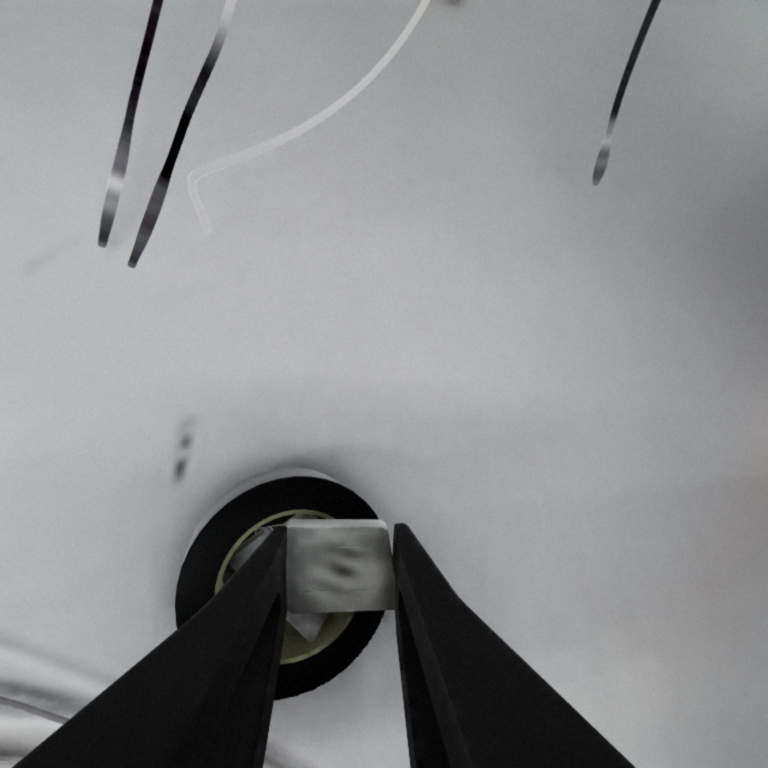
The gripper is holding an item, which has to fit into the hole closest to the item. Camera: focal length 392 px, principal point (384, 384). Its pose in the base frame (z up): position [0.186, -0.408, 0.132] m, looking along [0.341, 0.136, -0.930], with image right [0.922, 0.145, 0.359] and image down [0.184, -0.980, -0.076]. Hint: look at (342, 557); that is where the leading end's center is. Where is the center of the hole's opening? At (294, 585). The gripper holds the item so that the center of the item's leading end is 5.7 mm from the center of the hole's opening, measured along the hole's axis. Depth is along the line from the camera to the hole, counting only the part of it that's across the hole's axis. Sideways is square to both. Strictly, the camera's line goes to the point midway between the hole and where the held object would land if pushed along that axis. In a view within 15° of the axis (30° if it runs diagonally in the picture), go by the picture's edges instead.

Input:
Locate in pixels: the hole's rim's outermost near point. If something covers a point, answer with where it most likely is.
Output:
(260, 525)
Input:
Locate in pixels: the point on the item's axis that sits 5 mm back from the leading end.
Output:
(341, 563)
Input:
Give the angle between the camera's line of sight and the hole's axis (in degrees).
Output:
23.6 degrees
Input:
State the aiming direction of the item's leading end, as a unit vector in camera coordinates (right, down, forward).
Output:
[-0.07, 0.10, 0.99]
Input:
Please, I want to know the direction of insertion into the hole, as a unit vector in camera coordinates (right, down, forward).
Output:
[-0.36, 0.08, 0.93]
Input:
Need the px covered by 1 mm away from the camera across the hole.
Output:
3.6
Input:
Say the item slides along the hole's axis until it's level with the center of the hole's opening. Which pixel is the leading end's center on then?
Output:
(337, 550)
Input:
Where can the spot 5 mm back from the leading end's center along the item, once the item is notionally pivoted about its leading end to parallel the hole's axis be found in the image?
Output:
(347, 563)
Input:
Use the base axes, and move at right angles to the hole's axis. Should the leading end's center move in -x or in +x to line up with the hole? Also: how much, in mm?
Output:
-x, 10.4 mm
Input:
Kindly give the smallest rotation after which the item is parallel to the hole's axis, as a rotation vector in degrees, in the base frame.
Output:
[-2, 17, 0]
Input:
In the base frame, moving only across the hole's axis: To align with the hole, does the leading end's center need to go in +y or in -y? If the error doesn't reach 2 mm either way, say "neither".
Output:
-y
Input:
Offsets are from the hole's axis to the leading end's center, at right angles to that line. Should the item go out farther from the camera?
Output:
Yes
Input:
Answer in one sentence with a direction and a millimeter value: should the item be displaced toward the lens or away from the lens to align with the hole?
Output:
It should be displaced 1.1 mm away from the lens.
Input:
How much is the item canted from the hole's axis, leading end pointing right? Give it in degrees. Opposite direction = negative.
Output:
14.5
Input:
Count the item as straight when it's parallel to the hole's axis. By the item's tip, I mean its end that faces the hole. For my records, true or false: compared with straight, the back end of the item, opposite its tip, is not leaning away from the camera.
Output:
True
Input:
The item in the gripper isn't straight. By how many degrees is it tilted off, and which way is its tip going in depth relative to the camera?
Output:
9.4°, tip away from the camera
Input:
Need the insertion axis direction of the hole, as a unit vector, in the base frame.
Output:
[0.00, 0.00, -1.00]
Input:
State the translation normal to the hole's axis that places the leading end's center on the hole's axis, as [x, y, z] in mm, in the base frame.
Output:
[-10.4, -9.4, 0.0]
